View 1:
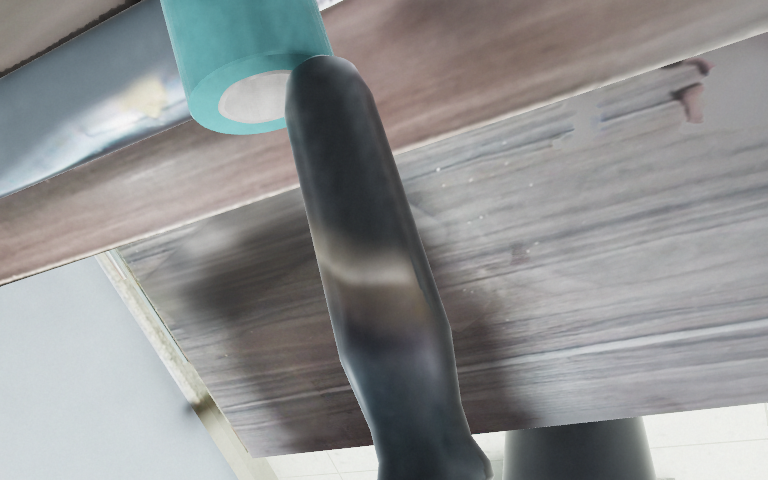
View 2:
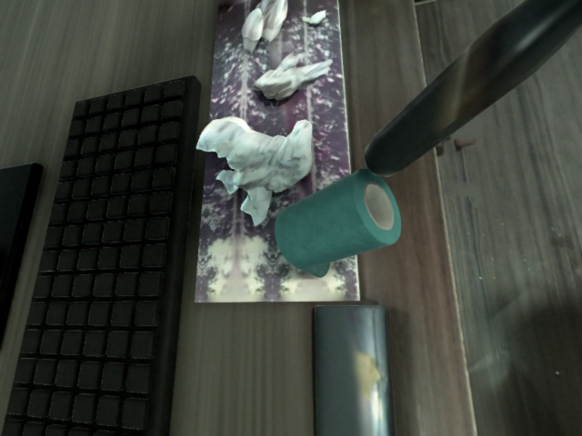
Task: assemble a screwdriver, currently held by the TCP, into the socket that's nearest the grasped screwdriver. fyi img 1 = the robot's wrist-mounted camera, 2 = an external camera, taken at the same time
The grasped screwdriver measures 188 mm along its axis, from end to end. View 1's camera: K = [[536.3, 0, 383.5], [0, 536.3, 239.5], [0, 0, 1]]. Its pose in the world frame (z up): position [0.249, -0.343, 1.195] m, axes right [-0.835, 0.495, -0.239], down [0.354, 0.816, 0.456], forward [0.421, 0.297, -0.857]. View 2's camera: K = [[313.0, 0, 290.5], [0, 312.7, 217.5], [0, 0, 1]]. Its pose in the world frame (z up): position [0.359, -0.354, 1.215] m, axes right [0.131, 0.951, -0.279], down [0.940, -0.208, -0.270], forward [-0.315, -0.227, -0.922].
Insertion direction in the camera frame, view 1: [-0.30, -0.93, 0.19]
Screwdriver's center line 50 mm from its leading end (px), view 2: [472, 83]
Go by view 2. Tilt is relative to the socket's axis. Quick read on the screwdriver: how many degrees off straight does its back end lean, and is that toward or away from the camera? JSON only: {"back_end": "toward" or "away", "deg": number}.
{"back_end": "toward", "deg": 11}
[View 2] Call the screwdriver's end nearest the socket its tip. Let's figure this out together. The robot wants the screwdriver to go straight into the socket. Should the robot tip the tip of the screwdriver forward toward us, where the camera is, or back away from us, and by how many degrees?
Forward toward us, 11 degrees.
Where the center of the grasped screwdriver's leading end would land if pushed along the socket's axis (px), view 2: [366, 169]
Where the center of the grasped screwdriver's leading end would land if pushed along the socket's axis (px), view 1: [314, 58]
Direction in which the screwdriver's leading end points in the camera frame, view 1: [-0.26, -0.86, 0.44]
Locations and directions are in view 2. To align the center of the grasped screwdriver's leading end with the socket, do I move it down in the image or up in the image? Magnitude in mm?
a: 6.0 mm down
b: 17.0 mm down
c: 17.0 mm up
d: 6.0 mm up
b
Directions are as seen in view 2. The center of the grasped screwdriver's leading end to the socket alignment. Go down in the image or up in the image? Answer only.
Down
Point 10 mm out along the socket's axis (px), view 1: [279, 136]
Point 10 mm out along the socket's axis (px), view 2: [399, 197]
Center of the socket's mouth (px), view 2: [379, 205]
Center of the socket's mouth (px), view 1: [268, 98]
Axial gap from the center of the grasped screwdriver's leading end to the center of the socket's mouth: 2.6 mm
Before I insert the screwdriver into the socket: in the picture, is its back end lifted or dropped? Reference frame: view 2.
Lifted
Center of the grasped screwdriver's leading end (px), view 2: [371, 167]
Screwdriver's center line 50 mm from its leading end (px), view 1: [375, 270]
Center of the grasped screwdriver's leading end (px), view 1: [318, 68]
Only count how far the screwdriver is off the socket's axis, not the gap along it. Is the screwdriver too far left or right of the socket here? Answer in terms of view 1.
right
